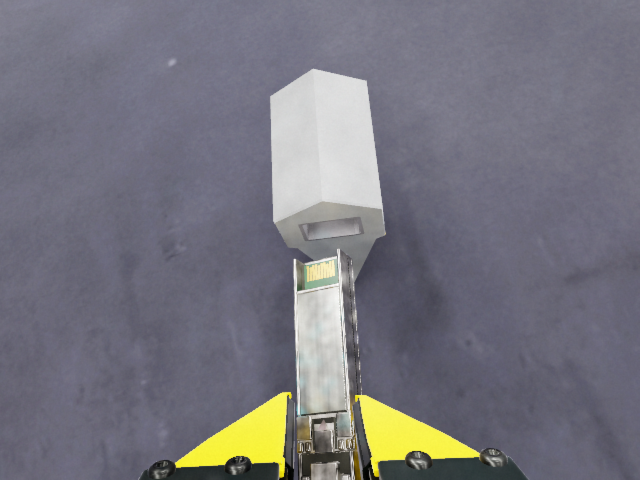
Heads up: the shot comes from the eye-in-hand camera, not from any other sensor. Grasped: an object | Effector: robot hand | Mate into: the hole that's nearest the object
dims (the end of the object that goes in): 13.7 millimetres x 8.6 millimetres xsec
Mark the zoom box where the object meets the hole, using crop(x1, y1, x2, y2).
crop(200, 130, 550, 480)
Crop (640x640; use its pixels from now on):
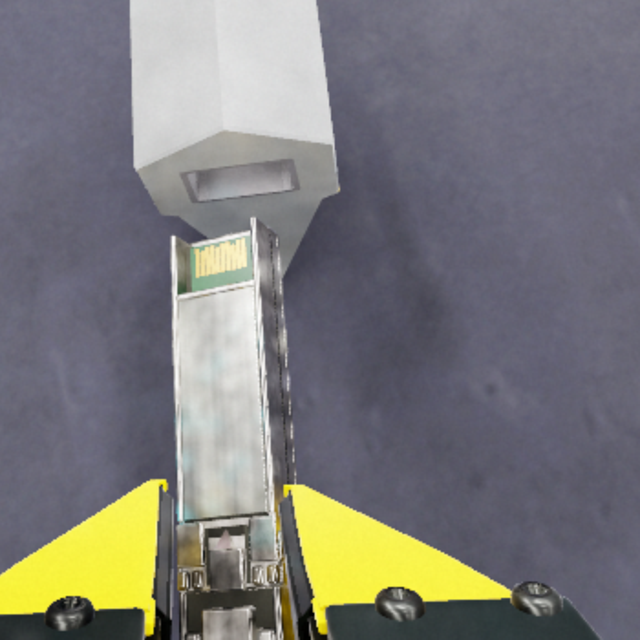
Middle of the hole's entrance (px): (241, 181)
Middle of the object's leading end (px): (224, 231)
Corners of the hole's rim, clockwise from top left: (185, 173), (287, 160), (293, 189), (198, 201)
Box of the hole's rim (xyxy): [185, 160, 293, 201]
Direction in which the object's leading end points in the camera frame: [-0.04, -0.91, 0.42]
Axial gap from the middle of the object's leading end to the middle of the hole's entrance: 8.1 mm
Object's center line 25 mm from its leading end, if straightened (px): (235, 404)
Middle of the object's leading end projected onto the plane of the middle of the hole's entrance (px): (220, 181)
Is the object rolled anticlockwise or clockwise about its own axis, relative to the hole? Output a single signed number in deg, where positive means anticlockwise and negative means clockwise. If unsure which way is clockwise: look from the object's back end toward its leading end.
17
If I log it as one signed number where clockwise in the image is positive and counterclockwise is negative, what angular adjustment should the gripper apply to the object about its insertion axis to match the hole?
17°
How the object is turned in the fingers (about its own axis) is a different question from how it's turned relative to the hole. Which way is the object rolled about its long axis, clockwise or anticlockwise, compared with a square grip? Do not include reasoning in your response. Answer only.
Anticlockwise
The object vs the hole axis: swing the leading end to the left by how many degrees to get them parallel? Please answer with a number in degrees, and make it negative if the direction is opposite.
1
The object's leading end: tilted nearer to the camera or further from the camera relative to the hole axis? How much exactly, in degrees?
0°
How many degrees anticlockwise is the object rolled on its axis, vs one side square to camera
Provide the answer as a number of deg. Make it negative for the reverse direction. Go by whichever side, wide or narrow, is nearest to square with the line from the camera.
25
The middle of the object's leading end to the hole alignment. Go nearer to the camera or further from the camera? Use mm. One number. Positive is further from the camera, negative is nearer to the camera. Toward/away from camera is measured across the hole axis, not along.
0.8
